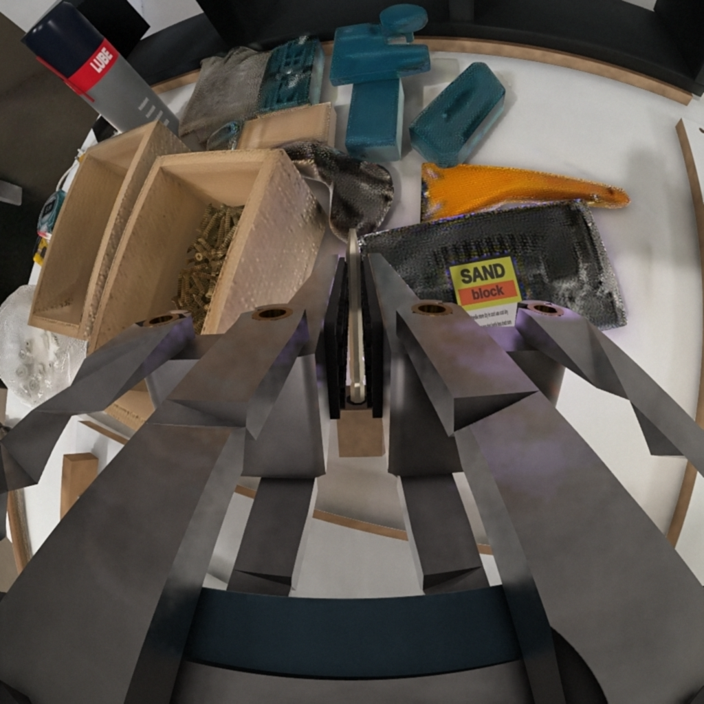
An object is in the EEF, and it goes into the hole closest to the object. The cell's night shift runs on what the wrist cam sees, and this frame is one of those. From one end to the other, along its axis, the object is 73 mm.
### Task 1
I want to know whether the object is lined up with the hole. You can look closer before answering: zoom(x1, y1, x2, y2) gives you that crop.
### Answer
zoom(320, 330, 420, 430)
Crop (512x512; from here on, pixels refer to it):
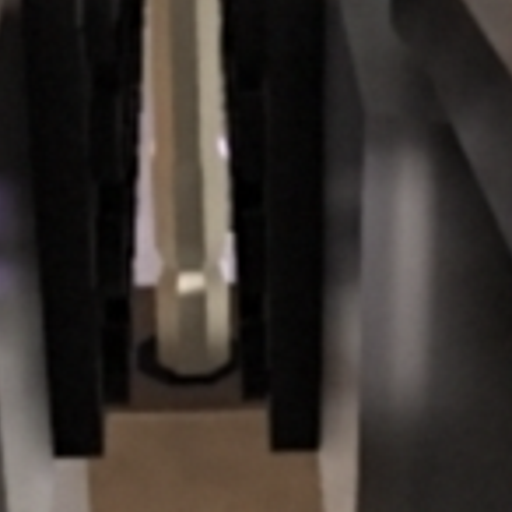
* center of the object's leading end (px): x=194, y=351
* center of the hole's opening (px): x=189, y=355
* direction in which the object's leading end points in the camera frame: [0.03, 0.86, 0.52]
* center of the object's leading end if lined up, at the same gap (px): x=188, y=335
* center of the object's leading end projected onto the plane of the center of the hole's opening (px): x=194, y=372
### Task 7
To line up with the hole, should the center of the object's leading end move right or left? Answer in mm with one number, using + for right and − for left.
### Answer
-0.4
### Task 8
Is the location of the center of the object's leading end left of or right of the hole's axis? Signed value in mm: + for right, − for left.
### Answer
0.4
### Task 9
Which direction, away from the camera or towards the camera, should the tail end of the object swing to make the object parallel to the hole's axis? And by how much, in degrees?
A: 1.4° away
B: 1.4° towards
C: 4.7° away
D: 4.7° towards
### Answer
C
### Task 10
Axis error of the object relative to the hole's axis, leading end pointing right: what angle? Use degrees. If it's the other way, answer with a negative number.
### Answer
0.2
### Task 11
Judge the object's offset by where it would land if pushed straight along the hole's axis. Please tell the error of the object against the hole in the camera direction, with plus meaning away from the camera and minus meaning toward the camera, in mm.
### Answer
-2.6 mm
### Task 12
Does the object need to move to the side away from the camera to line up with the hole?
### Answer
Yes
